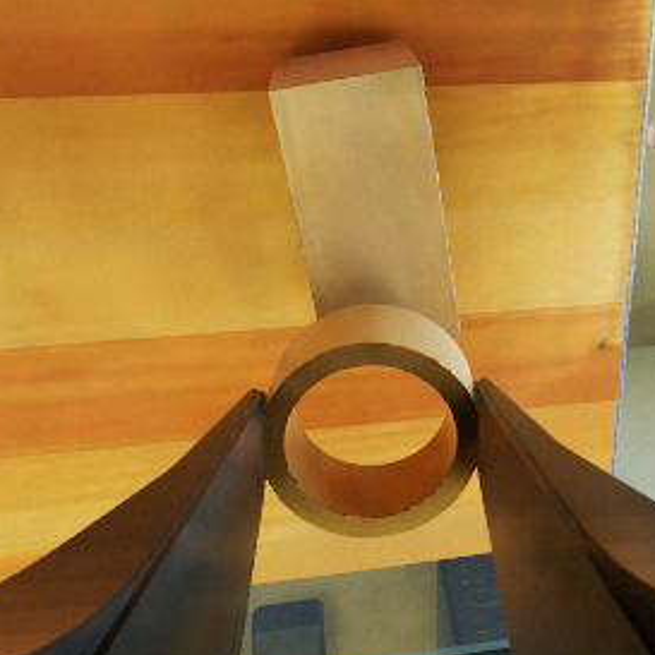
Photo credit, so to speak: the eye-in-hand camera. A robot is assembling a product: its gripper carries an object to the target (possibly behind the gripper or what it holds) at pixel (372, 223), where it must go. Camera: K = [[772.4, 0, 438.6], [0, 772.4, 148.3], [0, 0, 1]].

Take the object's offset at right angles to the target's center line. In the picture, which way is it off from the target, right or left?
left
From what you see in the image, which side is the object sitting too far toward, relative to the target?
The left
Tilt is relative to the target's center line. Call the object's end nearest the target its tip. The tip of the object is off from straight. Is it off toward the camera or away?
away
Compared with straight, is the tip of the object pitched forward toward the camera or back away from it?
The tip is pitched back away from the camera.
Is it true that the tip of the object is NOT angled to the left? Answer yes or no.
yes
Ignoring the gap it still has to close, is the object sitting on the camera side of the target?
No
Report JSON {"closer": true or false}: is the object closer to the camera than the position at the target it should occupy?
{"closer": false}
